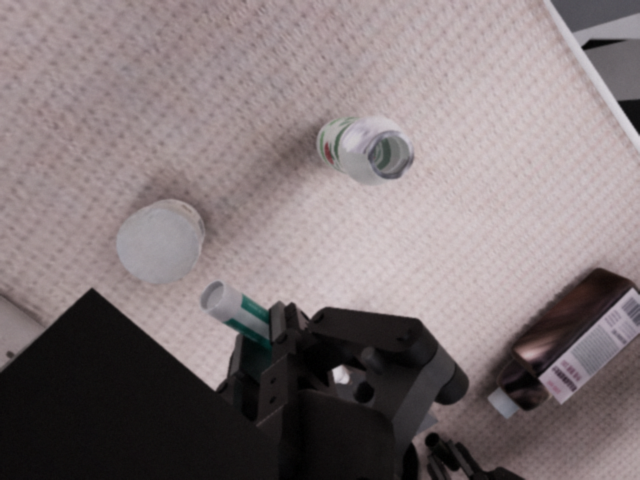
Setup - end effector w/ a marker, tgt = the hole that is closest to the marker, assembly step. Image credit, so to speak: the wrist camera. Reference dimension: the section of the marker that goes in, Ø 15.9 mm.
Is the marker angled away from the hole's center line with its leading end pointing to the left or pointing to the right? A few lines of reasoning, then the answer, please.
Leading end at [350, 382]
50 mm back along its center line: [309, 356]
If it were straight, that would be at [312, 356]
The difference has a component of 3.9 px to the left
At about 1.56 px/mm, that's 3.9 / 1.56 = 2.5 mm
Its back end leans asin(2.5 / 50) = 3° that way, so its leading end points to the right
Answer: right
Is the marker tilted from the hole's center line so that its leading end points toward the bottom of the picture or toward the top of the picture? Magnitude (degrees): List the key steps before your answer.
Leading end at [350, 382]
50 mm back along its center line: [309, 356]
If it were straight, that would be at [312, 356]
The difference has a component of 1.7 px toward the top of the picture
At about 1.71 px/mm, that's 1.7 / 1.71 = 1.0 mm
Its back end leans asin(1.0 / 50) = 1° that way, so its leading end points toward the bottom of the picture
Answer: 1° down
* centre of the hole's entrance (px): [363, 391]
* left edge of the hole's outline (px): [352, 392]
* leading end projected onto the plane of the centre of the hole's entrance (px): [364, 391]
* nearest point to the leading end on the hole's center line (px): [350, 382]
